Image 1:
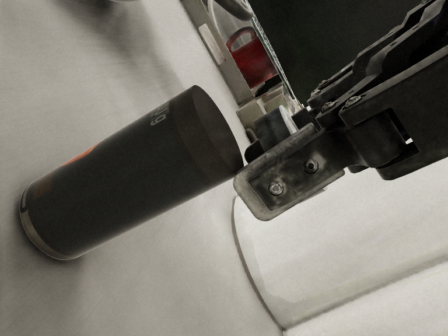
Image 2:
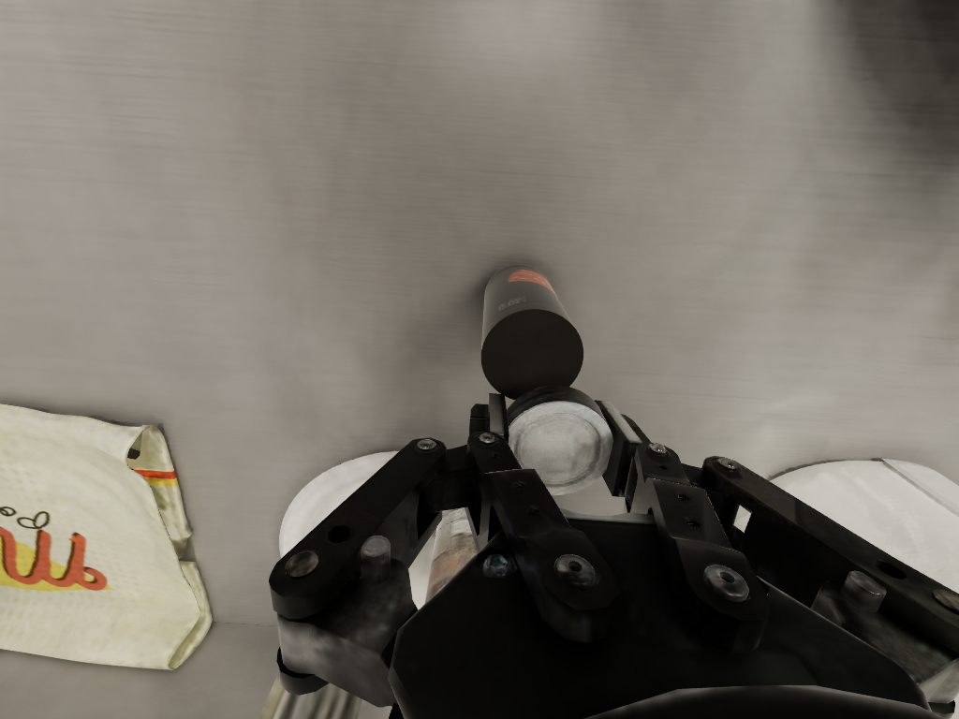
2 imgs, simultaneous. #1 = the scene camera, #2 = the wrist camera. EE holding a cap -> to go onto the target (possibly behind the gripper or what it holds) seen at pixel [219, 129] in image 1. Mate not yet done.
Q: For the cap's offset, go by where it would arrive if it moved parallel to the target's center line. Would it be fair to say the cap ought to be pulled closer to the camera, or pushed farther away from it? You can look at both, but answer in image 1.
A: pulled
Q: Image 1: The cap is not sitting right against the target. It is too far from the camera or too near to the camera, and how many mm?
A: Too far from the camera, by 13.2 mm.
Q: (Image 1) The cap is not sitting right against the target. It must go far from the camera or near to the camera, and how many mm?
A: Near to the camera, by 13.2 mm.
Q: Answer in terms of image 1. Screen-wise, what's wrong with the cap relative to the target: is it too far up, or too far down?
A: It's too far down on the screen.
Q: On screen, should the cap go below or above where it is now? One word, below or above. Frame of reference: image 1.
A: above
